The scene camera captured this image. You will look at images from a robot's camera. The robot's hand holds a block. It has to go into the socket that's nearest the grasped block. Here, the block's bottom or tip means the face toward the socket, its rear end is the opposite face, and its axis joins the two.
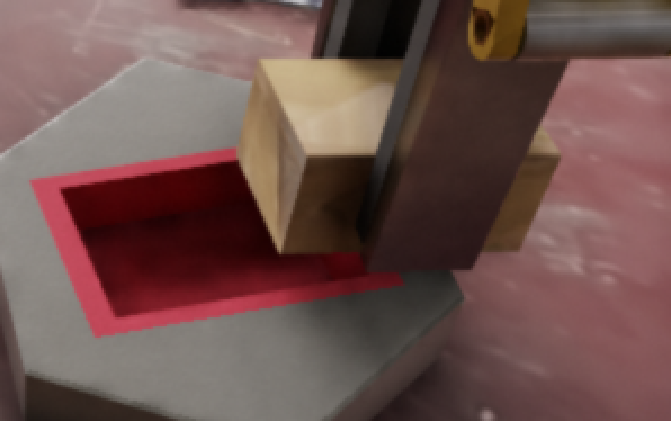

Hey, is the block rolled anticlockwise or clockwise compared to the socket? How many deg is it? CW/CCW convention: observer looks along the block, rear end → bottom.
8° clockwise

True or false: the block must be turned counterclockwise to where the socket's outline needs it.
True

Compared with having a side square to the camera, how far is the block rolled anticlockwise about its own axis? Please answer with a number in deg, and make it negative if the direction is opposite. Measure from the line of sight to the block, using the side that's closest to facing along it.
27

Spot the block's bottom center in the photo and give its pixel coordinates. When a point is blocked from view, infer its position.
[372, 202]

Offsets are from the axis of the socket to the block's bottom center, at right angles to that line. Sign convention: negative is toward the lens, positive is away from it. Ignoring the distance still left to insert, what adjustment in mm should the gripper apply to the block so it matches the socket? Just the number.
-13.2

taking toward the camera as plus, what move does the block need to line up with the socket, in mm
+13.2 mm

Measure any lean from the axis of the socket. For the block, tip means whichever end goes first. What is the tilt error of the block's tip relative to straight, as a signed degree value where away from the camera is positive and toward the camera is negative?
-8°

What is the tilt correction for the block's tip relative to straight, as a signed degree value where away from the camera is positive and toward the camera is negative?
+8°

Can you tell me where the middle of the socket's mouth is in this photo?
[209, 230]

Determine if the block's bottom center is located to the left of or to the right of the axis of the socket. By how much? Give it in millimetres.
31.7 mm right

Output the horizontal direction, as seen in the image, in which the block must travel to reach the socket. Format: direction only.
left

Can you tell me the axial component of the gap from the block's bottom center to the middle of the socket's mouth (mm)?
6.5
